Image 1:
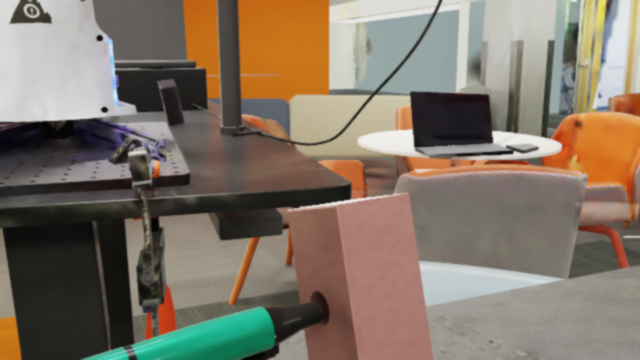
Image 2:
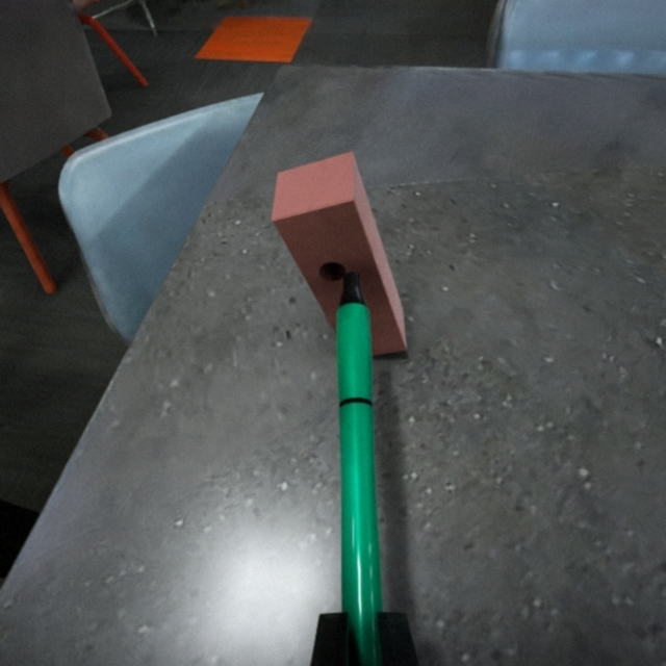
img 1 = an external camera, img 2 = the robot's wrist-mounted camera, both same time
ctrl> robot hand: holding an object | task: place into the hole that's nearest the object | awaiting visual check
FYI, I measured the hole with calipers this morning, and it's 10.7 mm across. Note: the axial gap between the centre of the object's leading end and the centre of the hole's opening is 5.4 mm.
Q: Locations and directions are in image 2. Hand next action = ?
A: Shift the object 7.5 mm left and 3.5 mm away from the camera. Then guide it straight in.
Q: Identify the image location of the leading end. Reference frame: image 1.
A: (318, 311)
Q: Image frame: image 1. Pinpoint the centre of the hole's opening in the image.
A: (319, 308)
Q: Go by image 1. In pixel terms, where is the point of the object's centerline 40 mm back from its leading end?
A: (186, 351)
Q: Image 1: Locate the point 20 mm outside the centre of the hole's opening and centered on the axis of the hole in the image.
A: (261, 324)
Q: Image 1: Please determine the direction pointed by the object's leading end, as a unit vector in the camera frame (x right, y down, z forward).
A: [0.83, -0.13, 0.54]
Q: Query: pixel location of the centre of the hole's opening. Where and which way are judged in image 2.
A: (332, 271)
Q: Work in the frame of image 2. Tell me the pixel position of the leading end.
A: (351, 275)
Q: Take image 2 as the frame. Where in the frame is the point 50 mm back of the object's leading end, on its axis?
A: (355, 395)
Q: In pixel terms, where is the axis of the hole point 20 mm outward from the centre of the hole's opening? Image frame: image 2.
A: (331, 312)
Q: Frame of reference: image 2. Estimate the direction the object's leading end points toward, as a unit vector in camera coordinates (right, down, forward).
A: [0.00, -0.83, 0.56]
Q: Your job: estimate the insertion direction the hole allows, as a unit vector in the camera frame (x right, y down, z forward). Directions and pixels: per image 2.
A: [0.01, -0.82, 0.58]
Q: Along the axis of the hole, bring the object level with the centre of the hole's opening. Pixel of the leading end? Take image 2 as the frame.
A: (351, 265)
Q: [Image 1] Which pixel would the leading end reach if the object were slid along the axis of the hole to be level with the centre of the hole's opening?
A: (333, 307)
